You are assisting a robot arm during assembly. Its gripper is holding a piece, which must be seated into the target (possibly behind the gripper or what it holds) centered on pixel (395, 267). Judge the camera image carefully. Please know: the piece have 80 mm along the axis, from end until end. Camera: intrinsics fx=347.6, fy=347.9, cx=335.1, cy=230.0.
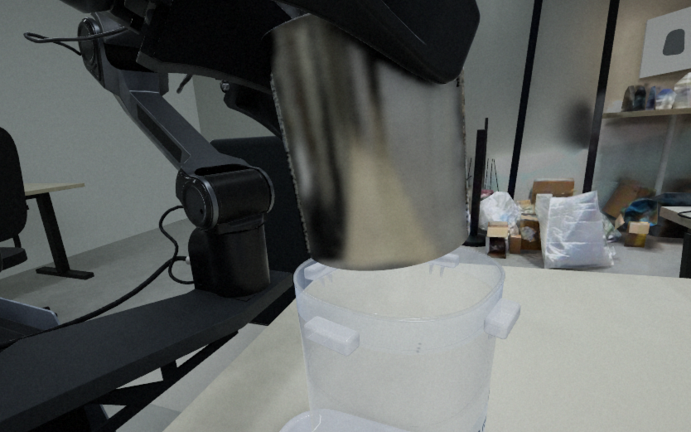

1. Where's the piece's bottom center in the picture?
(384, 232)
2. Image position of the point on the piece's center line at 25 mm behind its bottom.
(377, 176)
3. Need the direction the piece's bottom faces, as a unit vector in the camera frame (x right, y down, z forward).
[0.17, 0.93, 0.34]
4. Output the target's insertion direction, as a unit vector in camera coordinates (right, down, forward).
[0.05, 0.96, 0.27]
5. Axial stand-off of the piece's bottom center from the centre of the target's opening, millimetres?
11 mm
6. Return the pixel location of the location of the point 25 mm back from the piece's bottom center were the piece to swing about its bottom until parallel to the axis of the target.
(383, 174)
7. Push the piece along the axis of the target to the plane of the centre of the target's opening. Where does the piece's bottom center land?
(384, 256)
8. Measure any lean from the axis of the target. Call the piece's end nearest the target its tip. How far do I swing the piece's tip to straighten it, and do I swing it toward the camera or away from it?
6°, toward the camera
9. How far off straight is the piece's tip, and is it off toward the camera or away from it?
6°, away from the camera
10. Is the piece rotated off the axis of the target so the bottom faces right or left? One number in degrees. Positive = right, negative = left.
6
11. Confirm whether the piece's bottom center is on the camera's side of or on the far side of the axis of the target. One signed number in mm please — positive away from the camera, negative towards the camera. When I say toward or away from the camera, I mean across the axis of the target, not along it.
13
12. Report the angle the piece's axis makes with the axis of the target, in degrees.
8
